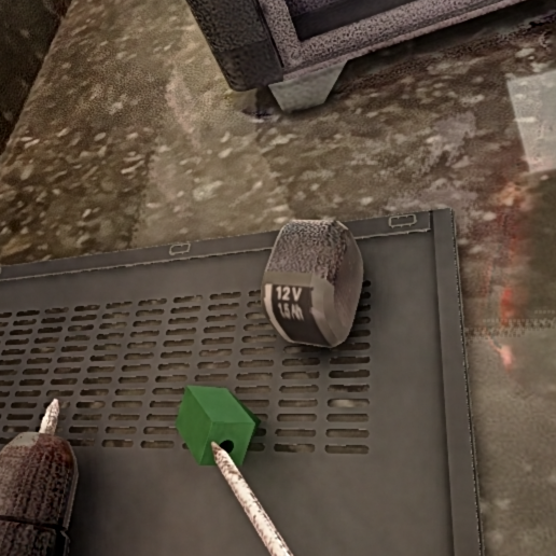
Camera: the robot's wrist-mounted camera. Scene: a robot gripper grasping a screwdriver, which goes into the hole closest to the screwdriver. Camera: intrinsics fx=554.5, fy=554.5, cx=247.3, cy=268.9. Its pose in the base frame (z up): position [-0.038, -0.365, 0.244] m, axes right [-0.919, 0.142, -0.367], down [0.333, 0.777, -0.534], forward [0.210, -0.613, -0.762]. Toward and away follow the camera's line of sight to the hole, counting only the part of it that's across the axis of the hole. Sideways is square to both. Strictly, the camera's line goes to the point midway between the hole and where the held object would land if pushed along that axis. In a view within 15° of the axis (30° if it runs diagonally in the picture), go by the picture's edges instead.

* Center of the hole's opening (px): (225, 447)
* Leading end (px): (212, 443)
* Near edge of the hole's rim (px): (222, 442)
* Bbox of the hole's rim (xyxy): [217, 440, 233, 455]
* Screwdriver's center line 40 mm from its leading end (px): (258, 518)
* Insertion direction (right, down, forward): [-0.43, -0.30, 0.85]
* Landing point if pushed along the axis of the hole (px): (208, 436)
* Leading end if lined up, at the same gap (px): (230, 454)
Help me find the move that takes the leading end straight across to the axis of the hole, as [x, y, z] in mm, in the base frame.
[-2.8, 2.1, -9.1]
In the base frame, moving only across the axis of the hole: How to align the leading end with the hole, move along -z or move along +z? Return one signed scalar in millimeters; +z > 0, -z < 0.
-9
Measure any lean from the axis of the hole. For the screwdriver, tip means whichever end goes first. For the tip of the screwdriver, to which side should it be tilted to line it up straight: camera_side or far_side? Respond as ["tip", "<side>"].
["tip", "camera_side"]
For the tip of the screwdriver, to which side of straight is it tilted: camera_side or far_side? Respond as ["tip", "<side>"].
["tip", "far_side"]
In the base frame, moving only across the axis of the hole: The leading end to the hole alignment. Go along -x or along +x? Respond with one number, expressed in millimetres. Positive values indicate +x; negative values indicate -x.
-3
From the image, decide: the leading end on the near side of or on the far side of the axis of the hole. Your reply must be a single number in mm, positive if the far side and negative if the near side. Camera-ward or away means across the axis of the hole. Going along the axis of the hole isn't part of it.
-9
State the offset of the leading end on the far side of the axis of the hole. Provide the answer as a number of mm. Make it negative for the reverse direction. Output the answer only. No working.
-9
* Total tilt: 3°
